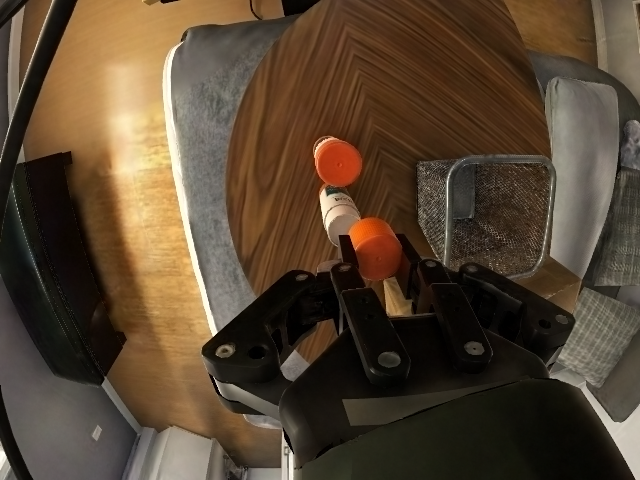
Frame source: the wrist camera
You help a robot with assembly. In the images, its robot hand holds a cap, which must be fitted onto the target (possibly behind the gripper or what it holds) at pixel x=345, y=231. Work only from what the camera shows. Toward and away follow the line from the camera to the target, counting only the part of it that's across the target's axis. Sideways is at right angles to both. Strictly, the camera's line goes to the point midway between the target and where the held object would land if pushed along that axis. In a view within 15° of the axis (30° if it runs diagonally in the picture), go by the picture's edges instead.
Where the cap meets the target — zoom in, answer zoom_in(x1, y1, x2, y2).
zoom_in(280, 140, 420, 280)
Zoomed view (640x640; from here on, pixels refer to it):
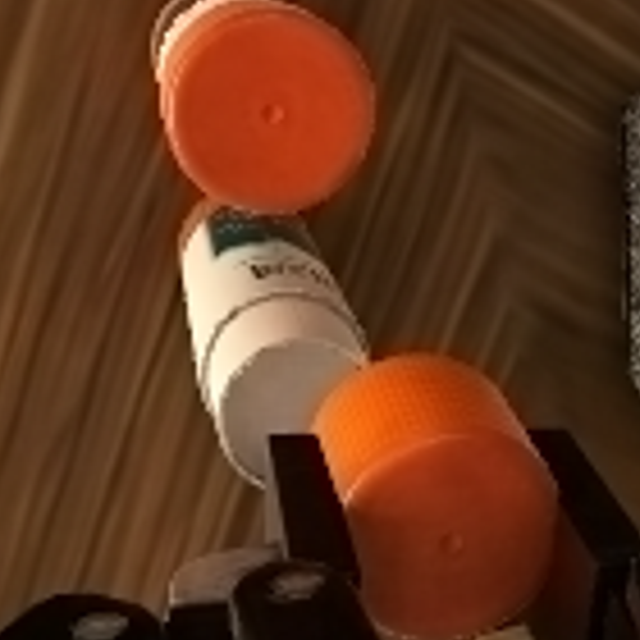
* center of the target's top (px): [301, 418]
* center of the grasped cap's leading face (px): [412, 455]
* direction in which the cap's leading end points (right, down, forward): [-0.02, -0.41, 0.91]
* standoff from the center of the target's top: 19.8 mm
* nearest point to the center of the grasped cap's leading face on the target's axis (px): [320, 473]
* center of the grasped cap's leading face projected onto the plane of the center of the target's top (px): [384, 401]
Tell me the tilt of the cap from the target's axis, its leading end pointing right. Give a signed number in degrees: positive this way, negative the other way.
2
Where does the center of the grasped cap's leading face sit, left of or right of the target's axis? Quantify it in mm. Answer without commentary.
right, 11.8 mm
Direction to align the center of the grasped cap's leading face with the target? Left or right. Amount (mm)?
left, 11.8 mm
